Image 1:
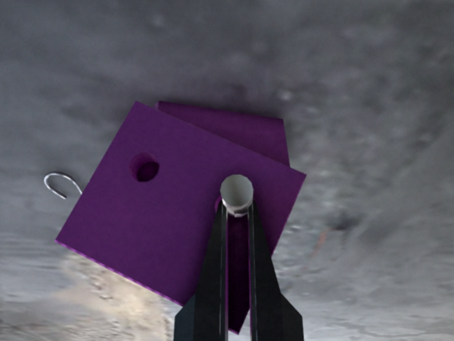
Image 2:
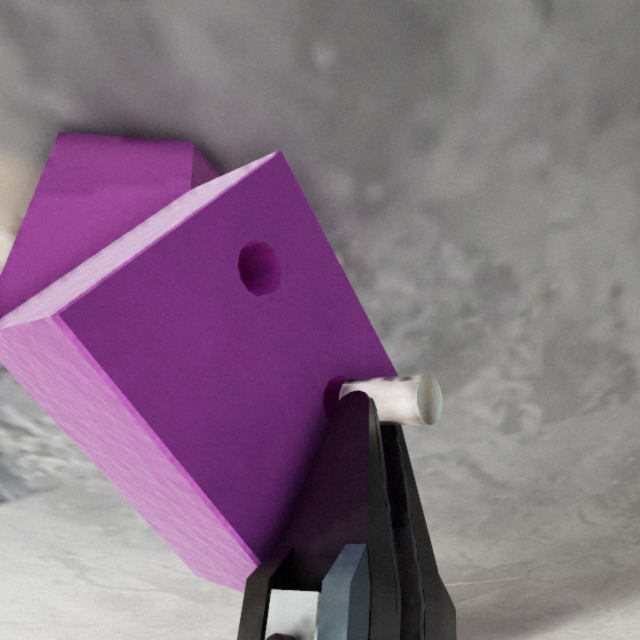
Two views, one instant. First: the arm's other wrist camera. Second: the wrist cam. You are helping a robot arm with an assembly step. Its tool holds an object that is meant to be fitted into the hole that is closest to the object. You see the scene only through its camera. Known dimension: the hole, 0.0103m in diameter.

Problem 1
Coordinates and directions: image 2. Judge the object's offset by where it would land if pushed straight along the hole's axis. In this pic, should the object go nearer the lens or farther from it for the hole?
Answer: Nearer

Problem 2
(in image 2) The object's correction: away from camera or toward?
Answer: Toward the camera.

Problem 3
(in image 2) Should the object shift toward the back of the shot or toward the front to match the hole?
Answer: Toward the front
